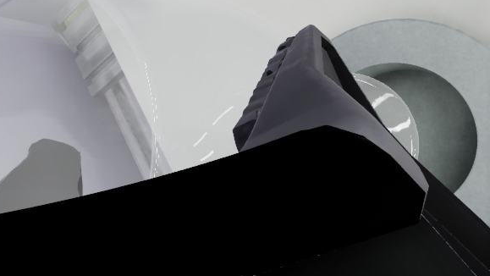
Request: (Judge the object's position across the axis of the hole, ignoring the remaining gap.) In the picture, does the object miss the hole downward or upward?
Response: It misses downward in the picture.
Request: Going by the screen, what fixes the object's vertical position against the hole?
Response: Bring it higher
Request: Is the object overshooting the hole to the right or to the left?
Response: left
